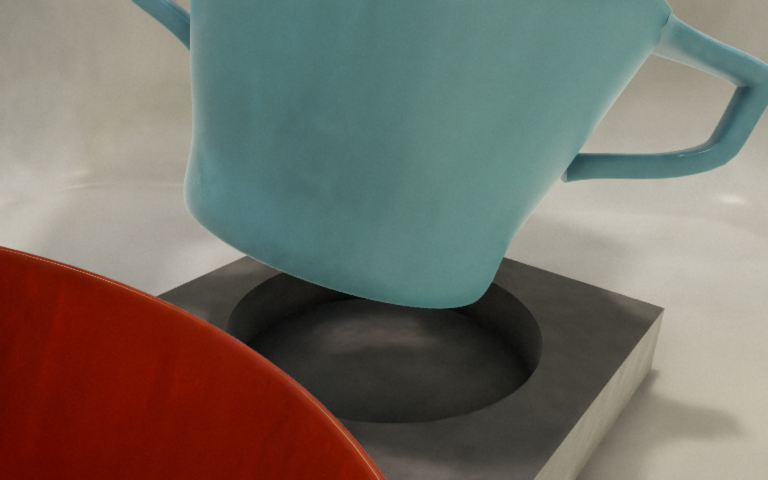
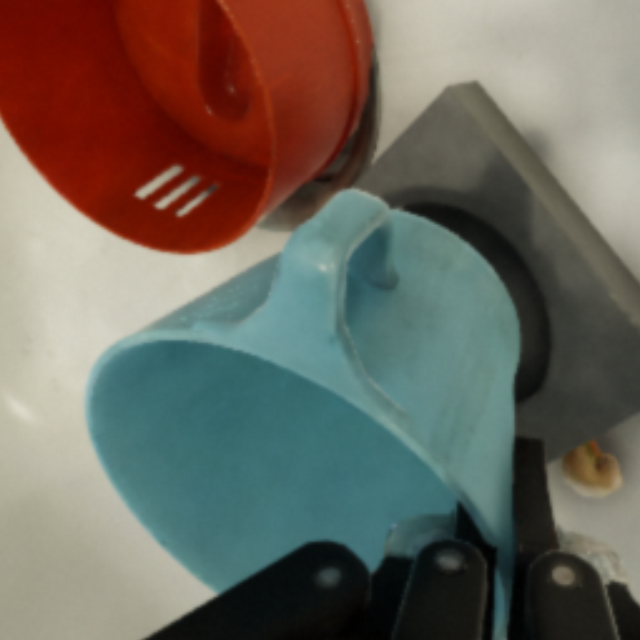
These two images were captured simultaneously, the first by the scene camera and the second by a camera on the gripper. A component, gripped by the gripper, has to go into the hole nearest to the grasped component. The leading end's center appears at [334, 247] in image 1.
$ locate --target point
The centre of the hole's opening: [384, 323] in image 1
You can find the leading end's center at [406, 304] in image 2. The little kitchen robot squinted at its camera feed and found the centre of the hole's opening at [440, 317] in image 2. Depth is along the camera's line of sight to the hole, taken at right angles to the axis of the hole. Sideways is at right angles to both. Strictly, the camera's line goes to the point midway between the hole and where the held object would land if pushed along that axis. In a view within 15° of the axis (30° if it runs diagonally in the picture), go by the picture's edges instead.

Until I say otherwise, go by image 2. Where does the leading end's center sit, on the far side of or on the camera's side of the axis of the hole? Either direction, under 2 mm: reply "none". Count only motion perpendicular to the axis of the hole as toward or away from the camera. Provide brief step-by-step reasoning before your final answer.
Image 2: leading end at [406, 304], hole at [440, 317]
Image 1: leading end at [334, 247], hole at [384, 323]
Let g be the gap along the axis, d the offset away from image 2's camera, and s the offset downward in image 2
s ≈ -9.0 mm
In image 2 it looks 5.7 mm out along the axis: 0.62 g + 0.79 d + 0.03 s = 5.7
In image 1 it looks 16.1 mm out along the axis: 0.86 g - 0.31 d + 0.41 s = 16.1
Solving: g = 20.1 mm, d = -8.2 mm
=> Camera's side
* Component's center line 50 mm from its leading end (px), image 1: [408, 25]
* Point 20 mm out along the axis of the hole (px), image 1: [388, 246]
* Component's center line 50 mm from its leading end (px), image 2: [317, 455]
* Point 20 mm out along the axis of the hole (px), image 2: [406, 344]
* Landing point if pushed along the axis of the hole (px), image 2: [441, 280]
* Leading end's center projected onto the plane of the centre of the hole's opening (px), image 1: [333, 325]
